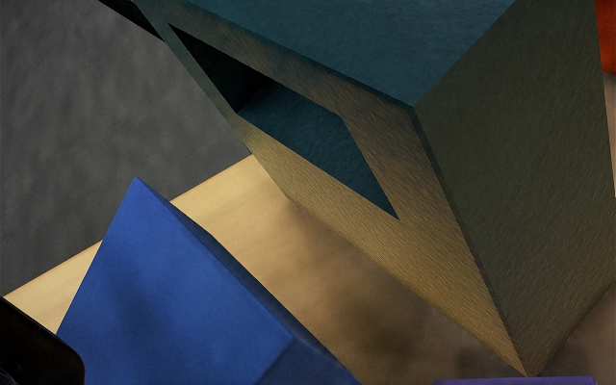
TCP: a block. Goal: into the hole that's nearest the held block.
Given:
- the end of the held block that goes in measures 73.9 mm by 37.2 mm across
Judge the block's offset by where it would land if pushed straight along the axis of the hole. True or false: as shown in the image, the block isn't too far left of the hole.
True
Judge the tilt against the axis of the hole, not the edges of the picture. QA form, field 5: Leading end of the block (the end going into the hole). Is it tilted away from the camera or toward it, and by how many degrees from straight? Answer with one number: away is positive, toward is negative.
-4°
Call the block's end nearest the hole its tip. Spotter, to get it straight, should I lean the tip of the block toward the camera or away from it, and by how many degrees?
Away from the camera, 4°
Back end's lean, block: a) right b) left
a
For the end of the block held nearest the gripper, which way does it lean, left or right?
right
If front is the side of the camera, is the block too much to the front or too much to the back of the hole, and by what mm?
Too much to the back, 4.5 mm.
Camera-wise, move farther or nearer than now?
Nearer
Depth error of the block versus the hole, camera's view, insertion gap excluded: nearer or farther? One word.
farther
